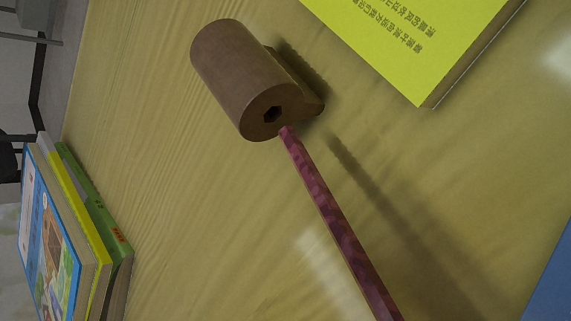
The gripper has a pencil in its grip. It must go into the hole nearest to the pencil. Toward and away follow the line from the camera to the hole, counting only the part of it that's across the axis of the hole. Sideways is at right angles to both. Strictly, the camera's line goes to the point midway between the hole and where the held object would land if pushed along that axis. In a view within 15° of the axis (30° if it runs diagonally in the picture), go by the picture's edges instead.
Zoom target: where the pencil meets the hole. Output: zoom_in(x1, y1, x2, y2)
zoom_in(230, 100, 350, 220)
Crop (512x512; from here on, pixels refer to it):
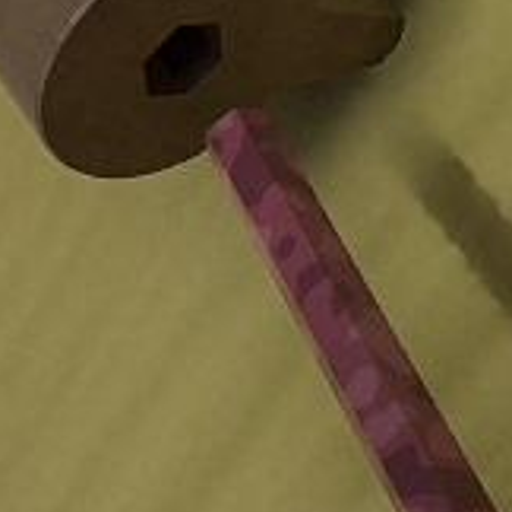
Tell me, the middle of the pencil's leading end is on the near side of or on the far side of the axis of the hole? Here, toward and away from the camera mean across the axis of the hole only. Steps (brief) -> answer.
Leading end at (237, 133), hole at (183, 60)
Gap along the axis ≈ 8.8 mm
Pushed straight in, it lands at (190, 73)
Its miss has a component of 14.8 px to the far side
Scale that way ≈ 6.17 px/mm
Offset = 14.8 / 6.17 = 2.4 mm
So: Far side
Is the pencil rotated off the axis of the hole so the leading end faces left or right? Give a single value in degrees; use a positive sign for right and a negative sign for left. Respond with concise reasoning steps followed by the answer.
Leading end at (237, 133)
30 mm back along its center line: (372, 377)
If it were straight, that would be at (422, 368)
The difference has a component of 44.6 px left
At about 11.94 px/mm, that's 44.6 / 11.94 = 3.7 mm
Its tail end leans asin(3.7 / 30) = 7° that way, so its leading end points right
So: 7
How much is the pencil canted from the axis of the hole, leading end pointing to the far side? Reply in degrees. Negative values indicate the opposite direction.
8
